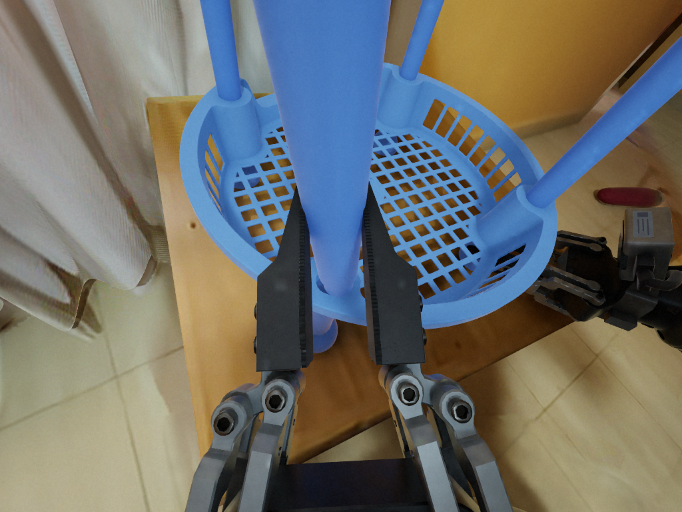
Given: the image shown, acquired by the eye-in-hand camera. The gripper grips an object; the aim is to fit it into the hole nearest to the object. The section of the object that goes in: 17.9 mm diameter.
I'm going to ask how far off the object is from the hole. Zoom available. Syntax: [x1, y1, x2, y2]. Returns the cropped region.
[290, 210, 450, 370]
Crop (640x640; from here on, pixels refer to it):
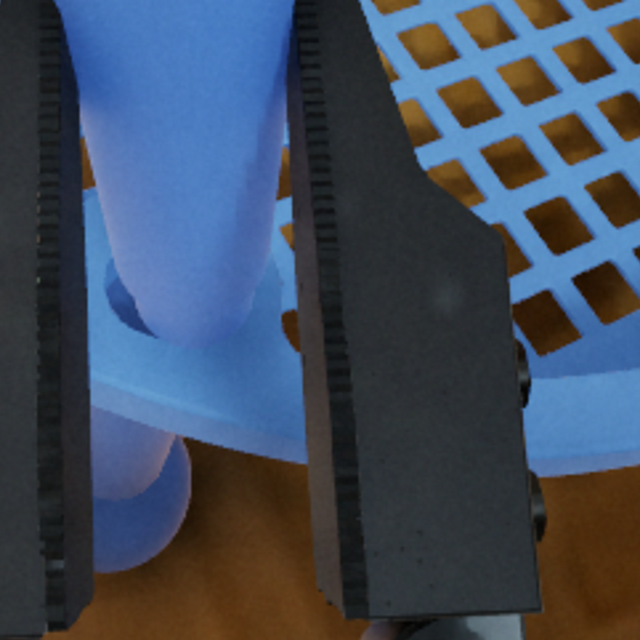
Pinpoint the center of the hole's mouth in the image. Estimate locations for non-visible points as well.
x=163, y=283
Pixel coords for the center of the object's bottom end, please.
x=194, y=292
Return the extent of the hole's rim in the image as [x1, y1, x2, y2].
[104, 232, 220, 337]
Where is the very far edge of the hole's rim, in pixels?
x=178, y=235
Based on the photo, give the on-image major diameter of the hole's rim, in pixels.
117
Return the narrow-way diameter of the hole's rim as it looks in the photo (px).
103
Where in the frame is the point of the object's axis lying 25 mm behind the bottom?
x=190, y=232
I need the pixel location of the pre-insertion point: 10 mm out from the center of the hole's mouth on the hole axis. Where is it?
x=171, y=253
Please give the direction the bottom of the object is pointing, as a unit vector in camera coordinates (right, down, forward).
[0.01, 0.40, 0.92]
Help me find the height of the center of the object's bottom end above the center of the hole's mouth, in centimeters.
0.86
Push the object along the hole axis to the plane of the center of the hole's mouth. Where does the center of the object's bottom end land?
x=185, y=317
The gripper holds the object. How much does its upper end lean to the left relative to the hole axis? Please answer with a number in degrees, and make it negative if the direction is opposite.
7
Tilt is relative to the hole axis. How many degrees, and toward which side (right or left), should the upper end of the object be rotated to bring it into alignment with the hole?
7° to the right
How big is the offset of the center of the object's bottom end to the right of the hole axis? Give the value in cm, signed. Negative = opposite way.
0.50
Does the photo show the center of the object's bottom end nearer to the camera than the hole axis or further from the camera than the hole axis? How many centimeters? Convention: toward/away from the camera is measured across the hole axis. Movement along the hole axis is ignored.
0.44 cm nearer
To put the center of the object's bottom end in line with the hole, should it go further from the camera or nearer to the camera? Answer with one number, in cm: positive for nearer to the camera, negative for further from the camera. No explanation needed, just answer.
-0.44
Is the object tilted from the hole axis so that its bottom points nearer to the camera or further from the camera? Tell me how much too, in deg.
11 degrees further
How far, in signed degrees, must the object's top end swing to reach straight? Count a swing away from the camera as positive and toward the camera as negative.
+11°
